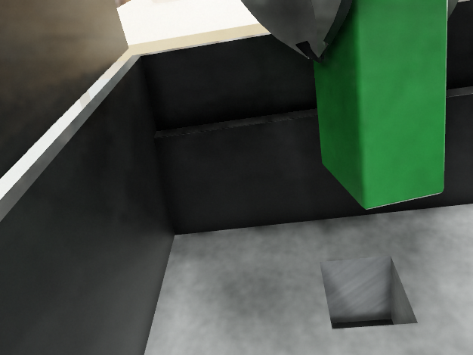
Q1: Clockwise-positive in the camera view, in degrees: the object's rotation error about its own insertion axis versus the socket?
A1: -12.2°
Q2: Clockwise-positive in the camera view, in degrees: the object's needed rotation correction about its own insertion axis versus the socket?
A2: 12.2°
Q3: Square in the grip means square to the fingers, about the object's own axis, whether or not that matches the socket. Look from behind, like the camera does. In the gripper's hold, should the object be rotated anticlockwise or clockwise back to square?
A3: It should be rotated clockwise by 1.5 degrees.
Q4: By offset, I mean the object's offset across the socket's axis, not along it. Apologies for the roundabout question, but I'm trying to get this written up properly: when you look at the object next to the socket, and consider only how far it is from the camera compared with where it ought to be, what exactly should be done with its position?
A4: Move it farther from the camera
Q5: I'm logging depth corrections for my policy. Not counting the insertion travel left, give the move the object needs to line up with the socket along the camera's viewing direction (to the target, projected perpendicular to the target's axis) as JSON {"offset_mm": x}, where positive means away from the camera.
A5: {"offset_mm": 1}
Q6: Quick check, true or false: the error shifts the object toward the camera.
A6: True
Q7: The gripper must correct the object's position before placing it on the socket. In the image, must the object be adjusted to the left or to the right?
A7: To the left
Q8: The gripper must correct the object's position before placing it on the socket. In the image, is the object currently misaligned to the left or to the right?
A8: To the right
